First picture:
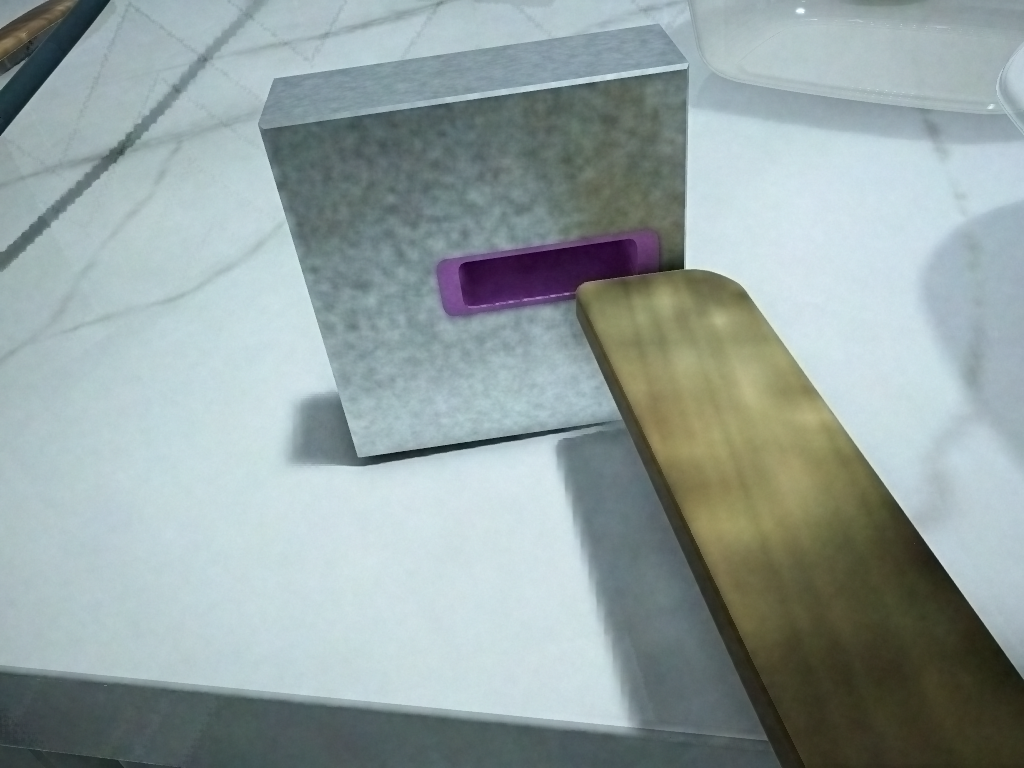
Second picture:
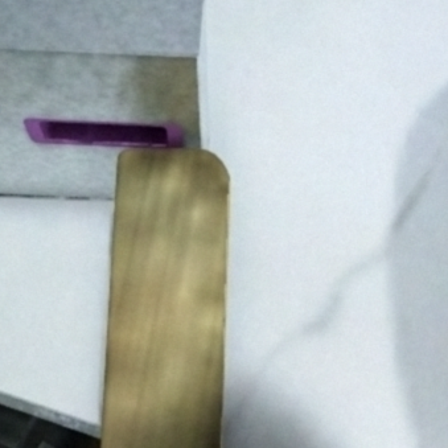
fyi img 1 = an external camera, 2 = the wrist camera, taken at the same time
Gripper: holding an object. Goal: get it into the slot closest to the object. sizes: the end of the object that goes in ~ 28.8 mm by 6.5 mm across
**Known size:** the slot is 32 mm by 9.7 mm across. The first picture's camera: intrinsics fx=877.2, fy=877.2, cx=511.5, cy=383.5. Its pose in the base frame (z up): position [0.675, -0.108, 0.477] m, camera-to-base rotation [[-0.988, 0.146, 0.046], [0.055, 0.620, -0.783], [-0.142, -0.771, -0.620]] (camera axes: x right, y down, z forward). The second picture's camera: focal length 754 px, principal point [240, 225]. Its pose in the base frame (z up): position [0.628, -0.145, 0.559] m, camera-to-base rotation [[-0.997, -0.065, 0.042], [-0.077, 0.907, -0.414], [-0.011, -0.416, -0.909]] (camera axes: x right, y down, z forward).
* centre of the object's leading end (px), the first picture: [651, 285]
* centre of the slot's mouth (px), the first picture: [549, 274]
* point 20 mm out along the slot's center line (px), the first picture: [564, 338]
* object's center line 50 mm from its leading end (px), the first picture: [741, 452]
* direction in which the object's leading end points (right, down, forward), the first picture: [-0.10, -0.54, 0.84]
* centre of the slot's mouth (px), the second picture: [104, 134]
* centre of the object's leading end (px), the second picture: [176, 152]
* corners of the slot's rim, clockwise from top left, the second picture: [37, 121], [166, 126], [168, 146], [45, 141]
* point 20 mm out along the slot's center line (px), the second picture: [95, 204]
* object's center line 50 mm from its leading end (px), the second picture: [164, 333]
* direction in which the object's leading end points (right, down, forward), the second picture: [0.01, -0.87, 0.49]
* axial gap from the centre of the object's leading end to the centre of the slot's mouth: 1.8 mm
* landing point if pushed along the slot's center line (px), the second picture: [177, 146]
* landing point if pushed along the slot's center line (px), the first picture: [649, 280]

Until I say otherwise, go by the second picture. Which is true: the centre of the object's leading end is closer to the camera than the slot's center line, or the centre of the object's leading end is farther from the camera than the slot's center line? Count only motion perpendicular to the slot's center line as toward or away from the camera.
farther

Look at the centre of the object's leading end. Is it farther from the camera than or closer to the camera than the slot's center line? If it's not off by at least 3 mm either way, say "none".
none

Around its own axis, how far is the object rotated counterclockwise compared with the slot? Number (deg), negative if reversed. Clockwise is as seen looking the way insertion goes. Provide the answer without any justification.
-4

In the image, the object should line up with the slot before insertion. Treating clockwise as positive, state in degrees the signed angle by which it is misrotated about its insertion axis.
+4°

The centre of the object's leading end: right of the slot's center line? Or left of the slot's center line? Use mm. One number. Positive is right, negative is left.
18.6

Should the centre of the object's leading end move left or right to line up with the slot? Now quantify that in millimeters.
left, 18.6 mm

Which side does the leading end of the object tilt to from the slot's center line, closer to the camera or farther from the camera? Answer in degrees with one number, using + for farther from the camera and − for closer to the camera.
5

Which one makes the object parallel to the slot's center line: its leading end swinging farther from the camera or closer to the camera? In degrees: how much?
closer, 5°

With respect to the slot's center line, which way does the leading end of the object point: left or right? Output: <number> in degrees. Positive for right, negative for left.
0

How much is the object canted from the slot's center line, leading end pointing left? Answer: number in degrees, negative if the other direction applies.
0
